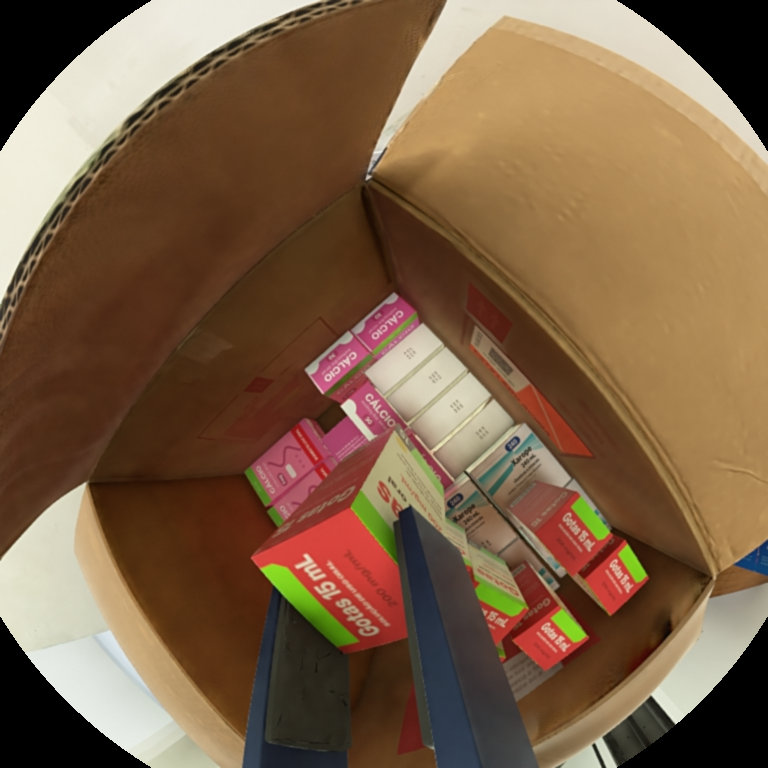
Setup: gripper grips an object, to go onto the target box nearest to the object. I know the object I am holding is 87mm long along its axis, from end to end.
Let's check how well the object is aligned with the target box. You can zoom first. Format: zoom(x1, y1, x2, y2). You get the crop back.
zoom(210, 300, 540, 630)
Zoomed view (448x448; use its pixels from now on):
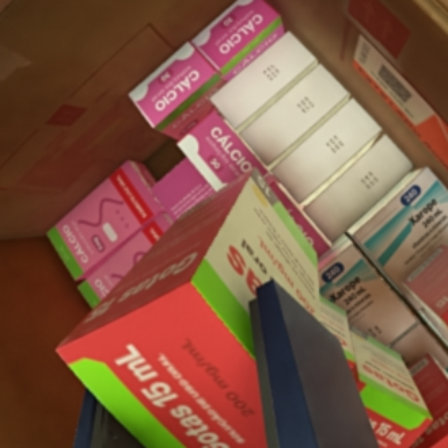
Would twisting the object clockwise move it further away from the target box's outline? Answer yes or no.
Yes
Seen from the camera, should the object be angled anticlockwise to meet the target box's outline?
Yes
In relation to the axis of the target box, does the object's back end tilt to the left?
No
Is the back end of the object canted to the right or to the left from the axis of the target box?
Right
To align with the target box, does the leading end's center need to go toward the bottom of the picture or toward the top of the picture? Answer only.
Down
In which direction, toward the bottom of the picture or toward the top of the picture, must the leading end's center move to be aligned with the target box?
Down
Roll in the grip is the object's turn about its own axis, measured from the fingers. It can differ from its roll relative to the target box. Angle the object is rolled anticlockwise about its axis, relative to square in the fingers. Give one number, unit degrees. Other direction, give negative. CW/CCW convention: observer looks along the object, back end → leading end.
0.4
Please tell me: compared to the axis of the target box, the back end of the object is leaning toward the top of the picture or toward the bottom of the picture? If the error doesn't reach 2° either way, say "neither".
Down
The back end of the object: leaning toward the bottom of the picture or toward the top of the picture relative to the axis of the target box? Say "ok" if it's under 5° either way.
Down
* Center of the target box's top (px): [282, 232]
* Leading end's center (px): [248, 234]
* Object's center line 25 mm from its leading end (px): [238, 263]
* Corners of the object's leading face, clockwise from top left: [181, 214], [255, 165], [317, 253], [242, 296]
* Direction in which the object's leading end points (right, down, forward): [0.15, -0.07, 0.99]
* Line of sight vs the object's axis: 21.8°
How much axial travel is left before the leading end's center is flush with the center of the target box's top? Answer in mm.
Hard to tell from nearly end-on: roughly 94 to 122 mm. A side view would help.
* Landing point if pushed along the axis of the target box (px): [280, 223]
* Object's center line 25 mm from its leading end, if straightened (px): [234, 239]
